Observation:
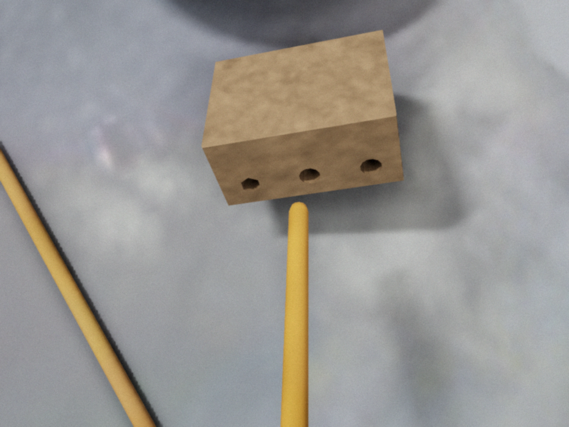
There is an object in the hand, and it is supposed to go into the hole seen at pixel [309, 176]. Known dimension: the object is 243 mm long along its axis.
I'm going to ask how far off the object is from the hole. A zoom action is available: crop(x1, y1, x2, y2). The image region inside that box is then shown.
crop(180, 90, 390, 300)
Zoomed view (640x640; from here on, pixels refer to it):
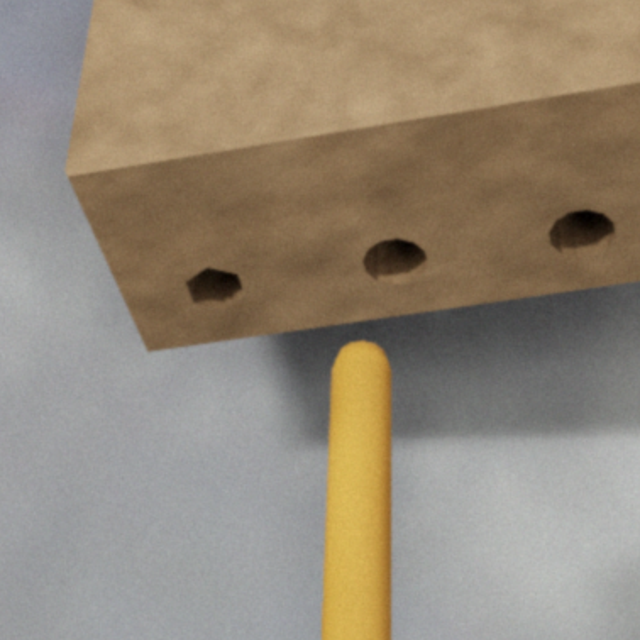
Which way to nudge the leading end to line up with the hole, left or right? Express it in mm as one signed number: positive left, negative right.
-3.9
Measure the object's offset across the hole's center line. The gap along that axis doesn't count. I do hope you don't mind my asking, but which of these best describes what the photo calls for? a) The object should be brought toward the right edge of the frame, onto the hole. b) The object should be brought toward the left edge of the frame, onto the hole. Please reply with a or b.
a
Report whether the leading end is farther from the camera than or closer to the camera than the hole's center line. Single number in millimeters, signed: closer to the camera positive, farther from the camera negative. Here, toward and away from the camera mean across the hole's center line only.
8.8
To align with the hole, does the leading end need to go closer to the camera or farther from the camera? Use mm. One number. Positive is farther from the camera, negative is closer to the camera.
8.8
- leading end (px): (361, 356)
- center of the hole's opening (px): (395, 262)
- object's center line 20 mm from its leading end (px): (358, 504)
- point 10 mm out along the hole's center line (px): (396, 321)
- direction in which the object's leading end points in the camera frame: [0.03, -0.77, 0.64]
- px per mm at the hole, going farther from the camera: 5.7
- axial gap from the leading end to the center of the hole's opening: 23.3 mm
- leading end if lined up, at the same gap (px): (397, 407)
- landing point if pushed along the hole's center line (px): (362, 210)
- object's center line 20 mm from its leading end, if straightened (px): (361, 501)
